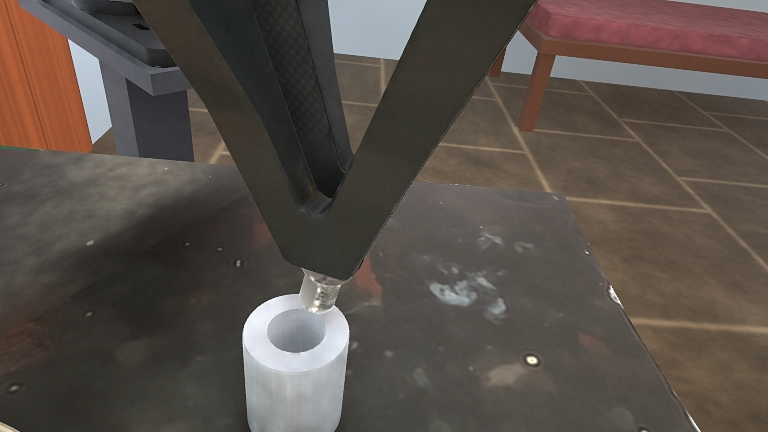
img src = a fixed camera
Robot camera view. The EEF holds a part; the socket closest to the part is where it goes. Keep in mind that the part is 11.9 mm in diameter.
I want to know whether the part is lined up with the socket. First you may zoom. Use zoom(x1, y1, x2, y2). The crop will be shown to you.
zoom(250, 220, 430, 400)
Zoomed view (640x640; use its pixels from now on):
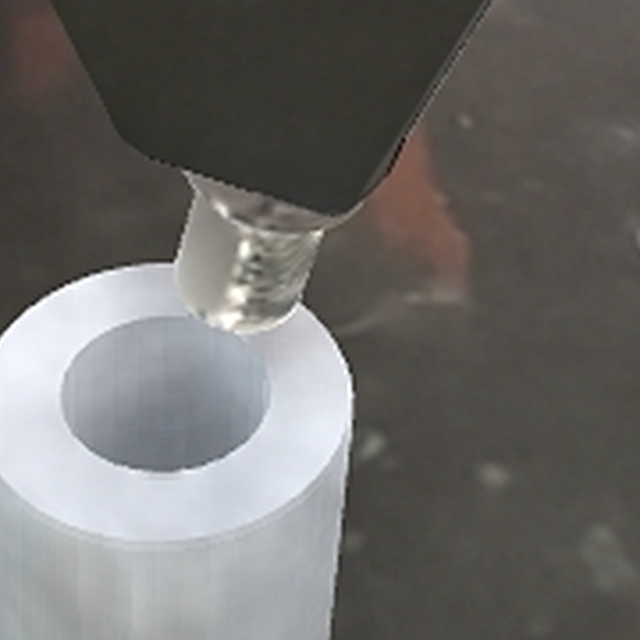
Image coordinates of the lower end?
(236, 286)
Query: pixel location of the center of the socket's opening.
(166, 390)
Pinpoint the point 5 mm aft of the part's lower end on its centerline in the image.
(252, 234)
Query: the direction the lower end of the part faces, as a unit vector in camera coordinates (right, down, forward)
[-0.29, 0.76, 0.58]
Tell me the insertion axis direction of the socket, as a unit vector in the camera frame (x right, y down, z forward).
[-0.11, 0.82, 0.55]
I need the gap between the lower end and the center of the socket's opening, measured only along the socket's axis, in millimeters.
3.3 mm
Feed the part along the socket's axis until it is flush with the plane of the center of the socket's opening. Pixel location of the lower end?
(234, 323)
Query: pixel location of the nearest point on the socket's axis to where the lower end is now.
(167, 352)
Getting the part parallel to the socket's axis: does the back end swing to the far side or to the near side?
far side
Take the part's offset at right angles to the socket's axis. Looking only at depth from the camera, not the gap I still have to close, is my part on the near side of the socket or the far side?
It's on the far side.
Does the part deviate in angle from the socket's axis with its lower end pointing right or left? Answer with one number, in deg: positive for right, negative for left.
-10
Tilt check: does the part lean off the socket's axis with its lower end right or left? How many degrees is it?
left, 10°
